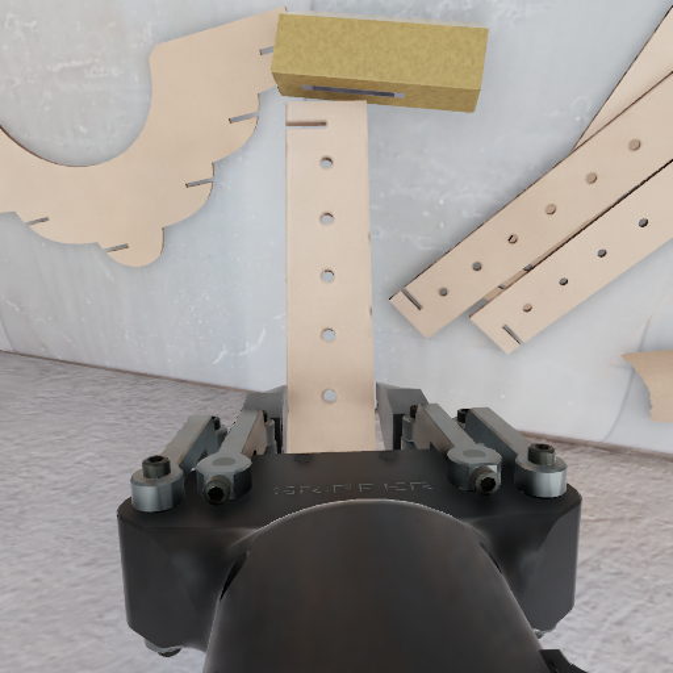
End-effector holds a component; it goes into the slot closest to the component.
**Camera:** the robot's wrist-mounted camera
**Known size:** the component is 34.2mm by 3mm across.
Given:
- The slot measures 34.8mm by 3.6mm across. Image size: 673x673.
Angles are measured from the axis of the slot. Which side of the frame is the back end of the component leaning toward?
Right
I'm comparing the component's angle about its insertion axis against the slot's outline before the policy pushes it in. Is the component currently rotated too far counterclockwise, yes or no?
No.
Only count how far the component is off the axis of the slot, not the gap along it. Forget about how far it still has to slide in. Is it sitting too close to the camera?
No
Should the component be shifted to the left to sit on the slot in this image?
No
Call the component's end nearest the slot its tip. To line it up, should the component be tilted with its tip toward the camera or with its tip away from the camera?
Tilt it 6° with its tip toward the camera.
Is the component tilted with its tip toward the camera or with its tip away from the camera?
It's tilted 6° with its tip away from the camera.
